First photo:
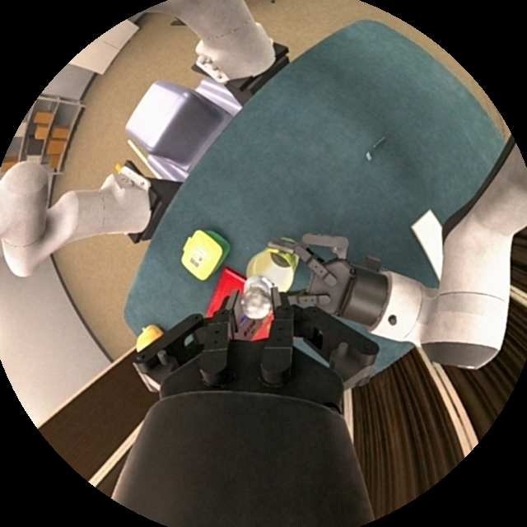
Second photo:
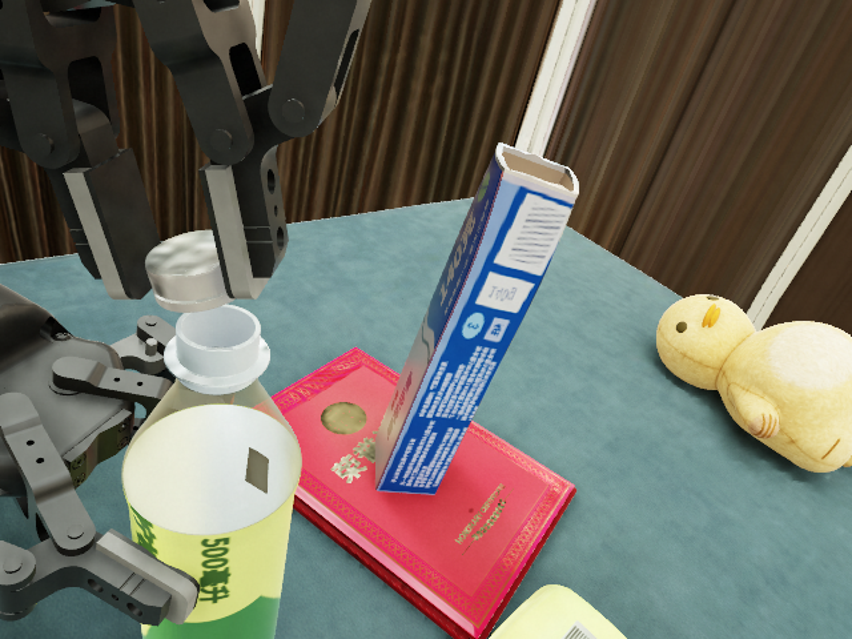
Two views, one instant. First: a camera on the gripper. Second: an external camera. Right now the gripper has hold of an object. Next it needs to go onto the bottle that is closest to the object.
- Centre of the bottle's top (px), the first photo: (255, 294)
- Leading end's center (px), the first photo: (256, 300)
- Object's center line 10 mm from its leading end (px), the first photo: (256, 305)
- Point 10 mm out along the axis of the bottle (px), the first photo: (252, 298)
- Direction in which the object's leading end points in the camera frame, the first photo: [0.00, -0.20, 0.98]
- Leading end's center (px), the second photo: (205, 286)
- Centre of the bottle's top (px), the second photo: (219, 325)
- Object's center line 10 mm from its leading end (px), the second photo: (195, 257)
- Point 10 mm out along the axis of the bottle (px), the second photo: (220, 298)
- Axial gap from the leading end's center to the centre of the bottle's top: 12.6 mm
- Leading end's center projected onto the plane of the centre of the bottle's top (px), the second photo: (204, 320)
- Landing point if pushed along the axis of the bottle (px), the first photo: (260, 295)

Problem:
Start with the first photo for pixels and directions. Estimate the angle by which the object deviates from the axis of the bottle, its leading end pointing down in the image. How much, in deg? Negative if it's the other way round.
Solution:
3

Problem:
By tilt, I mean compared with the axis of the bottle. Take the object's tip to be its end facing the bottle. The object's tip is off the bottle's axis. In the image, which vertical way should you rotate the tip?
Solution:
Up

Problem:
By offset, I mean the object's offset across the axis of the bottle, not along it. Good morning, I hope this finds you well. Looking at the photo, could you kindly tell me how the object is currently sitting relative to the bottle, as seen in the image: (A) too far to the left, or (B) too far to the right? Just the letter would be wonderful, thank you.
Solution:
B

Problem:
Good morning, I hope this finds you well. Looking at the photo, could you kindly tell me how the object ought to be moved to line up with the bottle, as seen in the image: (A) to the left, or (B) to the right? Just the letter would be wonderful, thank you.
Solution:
A

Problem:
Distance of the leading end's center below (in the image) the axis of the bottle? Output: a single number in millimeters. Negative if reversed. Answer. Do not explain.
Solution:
0.5

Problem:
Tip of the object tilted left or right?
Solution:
Left

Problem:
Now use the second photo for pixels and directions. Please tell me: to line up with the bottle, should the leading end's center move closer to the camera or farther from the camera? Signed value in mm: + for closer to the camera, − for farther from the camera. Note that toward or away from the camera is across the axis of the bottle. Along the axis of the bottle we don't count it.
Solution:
2.5

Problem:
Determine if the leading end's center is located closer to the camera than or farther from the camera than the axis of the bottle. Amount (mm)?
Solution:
2.5 mm farther
